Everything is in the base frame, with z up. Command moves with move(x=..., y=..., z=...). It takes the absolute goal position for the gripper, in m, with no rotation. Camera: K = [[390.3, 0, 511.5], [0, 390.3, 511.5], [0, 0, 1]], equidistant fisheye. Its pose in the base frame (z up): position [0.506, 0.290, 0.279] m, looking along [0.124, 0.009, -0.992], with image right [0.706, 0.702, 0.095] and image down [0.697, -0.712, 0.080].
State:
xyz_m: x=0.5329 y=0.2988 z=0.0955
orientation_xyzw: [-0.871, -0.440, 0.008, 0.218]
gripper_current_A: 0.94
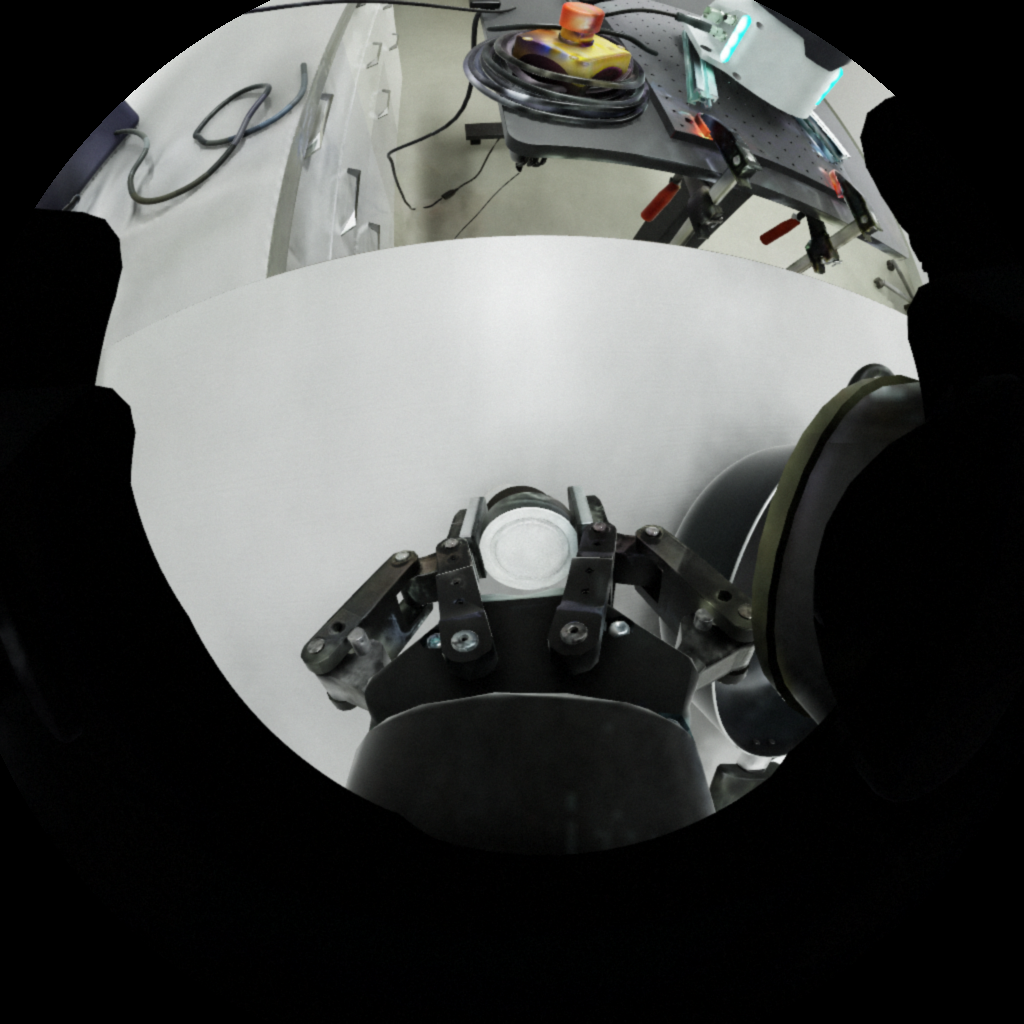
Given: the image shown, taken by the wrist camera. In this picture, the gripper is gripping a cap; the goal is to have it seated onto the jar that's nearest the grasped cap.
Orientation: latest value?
[-0.871, -0.440, 0.008, 0.218]
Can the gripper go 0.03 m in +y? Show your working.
Now at x=0.5329 y=0.2988 z=0.0955
Move by x=0.0000 y=0.0300 z=0.0000
x: 0.5329 + 0.0000 = 0.5329
y: 0.2988 + 0.0300 = 0.3288
z: 0.0955 + 0.0000 = 0.0955
Final answer: move(x=0.5329, y=0.3288, z=0.0955)
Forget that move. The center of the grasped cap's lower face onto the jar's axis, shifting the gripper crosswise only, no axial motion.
move(x=0.5327, y=0.2988, z=0.0955)
